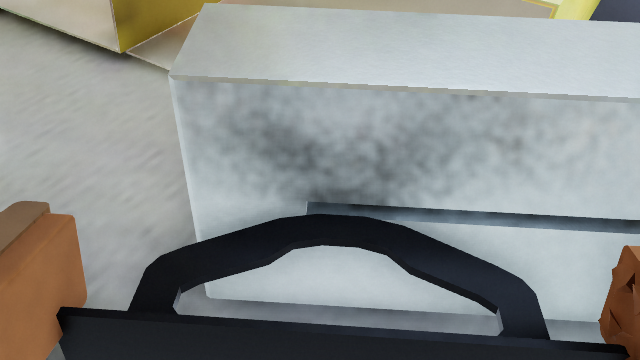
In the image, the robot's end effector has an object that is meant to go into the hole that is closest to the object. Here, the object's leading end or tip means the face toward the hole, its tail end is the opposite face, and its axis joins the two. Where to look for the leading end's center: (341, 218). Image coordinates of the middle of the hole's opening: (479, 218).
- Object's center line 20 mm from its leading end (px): (335, 328)
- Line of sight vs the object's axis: 41°
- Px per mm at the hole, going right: 7.0
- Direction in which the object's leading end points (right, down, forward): [0.07, -0.60, 0.80]
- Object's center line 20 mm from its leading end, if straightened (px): (336, 335)
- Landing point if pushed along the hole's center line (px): (341, 211)
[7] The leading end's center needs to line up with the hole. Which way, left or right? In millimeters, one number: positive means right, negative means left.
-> 20
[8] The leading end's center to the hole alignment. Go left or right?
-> Right
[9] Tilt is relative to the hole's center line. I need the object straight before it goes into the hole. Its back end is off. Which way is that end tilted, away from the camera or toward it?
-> Toward the camera.
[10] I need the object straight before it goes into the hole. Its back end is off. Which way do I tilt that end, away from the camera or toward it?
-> Away from the camera.
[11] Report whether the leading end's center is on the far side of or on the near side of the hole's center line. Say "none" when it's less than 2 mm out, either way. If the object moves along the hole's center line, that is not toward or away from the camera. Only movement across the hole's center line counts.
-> Near side
